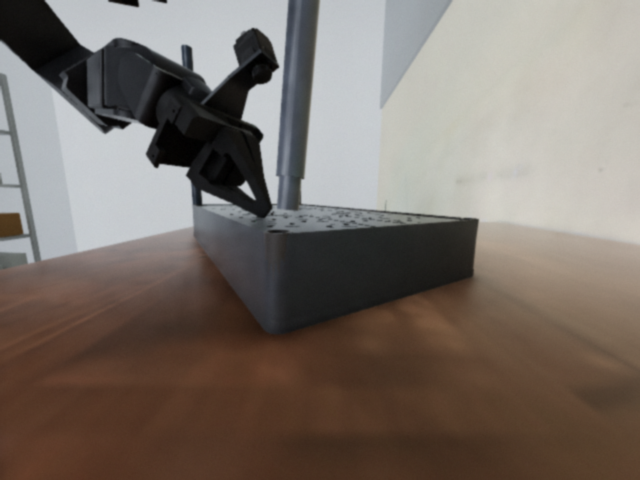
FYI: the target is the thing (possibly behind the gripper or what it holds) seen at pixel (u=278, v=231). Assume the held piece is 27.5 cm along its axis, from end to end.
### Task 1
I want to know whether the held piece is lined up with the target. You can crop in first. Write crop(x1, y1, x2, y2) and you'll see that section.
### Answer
crop(170, 110, 330, 270)
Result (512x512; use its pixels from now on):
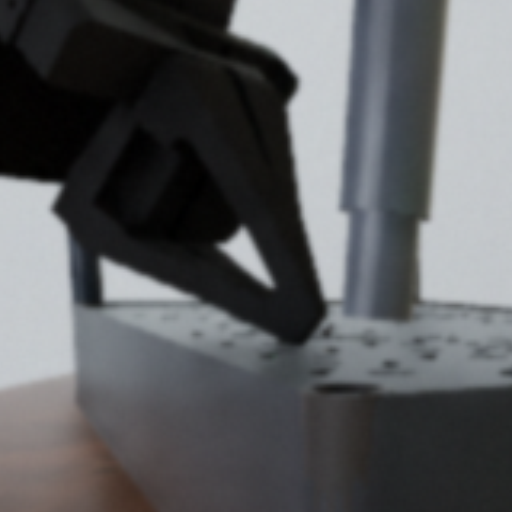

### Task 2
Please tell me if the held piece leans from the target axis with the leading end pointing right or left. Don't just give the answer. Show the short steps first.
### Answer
Leading end at (376, 318)
30 mm back along its center line: (390, 144)
If it were straight, that would be at (375, 142)
The difference has a component of 14.9 px right
At about 5.84 px/mm, that's 14.9 / 5.84 = 2.6 mm
Its tail end leans asin(2.6 / 30) = 5° that way, so its leading end points left
=> left

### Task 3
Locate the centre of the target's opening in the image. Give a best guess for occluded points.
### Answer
(347, 388)

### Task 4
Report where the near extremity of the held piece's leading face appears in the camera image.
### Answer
(377, 320)

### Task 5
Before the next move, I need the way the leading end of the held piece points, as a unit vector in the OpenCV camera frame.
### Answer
[-0.10, 0.98, 0.15]

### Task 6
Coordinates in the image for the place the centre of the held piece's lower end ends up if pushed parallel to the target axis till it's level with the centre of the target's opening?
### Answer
(377, 387)
